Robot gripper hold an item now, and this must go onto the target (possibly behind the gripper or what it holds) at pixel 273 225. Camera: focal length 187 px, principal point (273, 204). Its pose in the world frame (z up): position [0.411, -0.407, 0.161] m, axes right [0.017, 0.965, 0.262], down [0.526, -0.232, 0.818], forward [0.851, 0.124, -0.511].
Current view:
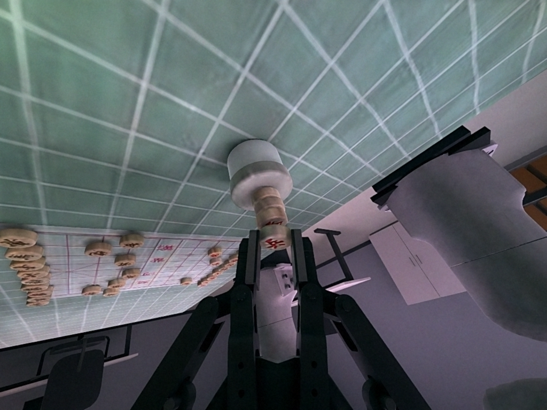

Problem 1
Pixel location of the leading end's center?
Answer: (275, 231)
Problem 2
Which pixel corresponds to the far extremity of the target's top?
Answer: (275, 231)
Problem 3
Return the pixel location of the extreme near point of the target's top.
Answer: (271, 218)
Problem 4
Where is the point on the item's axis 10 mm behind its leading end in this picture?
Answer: (275, 243)
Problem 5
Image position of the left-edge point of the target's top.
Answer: (258, 230)
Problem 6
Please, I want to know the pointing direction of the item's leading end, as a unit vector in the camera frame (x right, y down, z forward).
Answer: [-0.01, -0.80, 0.60]
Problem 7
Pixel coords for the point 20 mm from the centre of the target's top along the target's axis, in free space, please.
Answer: (280, 249)
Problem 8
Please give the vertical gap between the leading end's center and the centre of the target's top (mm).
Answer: 6.8
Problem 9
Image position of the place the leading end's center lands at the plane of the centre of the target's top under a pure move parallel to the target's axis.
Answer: (273, 224)
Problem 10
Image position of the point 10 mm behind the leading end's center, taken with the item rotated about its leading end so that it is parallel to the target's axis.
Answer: (279, 243)
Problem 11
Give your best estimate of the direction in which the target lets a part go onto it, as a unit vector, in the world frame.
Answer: [0.00, 0.00, -1.00]
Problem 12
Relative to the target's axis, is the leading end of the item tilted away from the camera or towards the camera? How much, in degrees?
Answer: 7° away
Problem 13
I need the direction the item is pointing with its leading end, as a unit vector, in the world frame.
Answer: [0.09, 0.25, -0.96]
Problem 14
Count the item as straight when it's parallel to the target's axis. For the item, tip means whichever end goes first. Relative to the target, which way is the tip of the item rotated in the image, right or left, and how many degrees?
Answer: Right, 14 degrees
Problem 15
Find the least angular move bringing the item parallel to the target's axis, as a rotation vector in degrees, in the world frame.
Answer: [-14, 5, 0]
